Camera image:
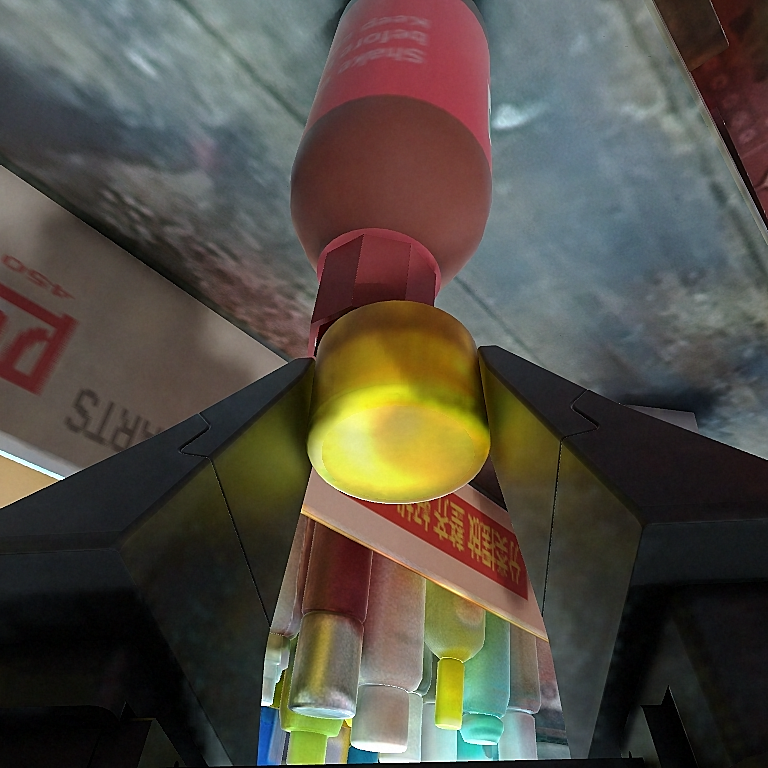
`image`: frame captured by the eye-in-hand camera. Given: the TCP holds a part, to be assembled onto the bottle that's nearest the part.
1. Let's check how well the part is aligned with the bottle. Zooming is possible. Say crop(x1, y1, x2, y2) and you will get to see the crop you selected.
crop(260, 200, 550, 490)
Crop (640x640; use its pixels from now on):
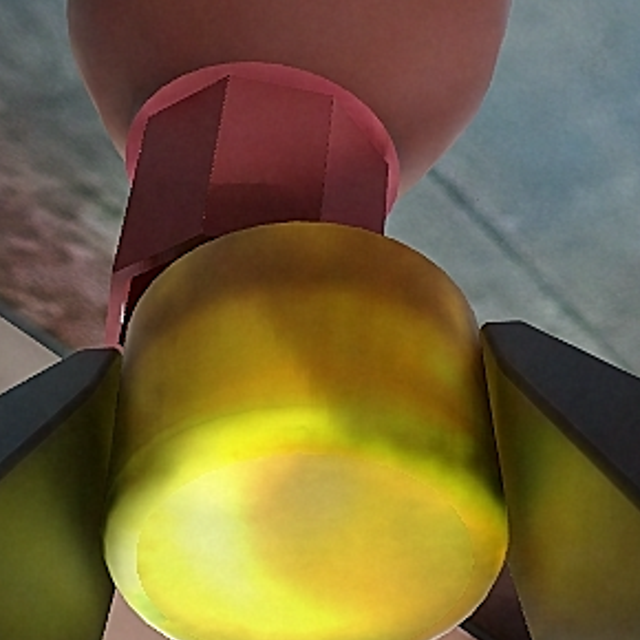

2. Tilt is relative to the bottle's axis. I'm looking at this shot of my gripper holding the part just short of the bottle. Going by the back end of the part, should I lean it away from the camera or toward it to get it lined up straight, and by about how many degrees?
Away from the camera, 7.8°

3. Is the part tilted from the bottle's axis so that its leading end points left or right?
Left

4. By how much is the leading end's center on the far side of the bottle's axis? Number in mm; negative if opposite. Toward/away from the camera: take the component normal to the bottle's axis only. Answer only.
-4.8

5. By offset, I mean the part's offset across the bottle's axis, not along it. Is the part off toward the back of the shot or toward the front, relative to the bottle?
Toward the front

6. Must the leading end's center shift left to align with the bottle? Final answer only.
Yes

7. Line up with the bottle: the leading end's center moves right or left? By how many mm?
Left, 6.6 mm

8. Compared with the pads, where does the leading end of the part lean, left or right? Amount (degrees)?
Right, 0.4 degrees

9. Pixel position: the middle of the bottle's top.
(237, 334)

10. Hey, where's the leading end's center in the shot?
(302, 349)

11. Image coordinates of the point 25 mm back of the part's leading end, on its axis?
(304, 553)

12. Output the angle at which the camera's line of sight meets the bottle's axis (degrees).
50.2 degrees

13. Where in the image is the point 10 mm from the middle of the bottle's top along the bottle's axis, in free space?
(226, 412)

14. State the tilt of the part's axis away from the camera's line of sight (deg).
43.0 degrees

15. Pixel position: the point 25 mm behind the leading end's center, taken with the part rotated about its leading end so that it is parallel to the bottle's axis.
(278, 574)

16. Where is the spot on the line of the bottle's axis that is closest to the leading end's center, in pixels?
(232, 371)

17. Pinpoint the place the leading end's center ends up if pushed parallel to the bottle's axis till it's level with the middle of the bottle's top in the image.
(306, 311)
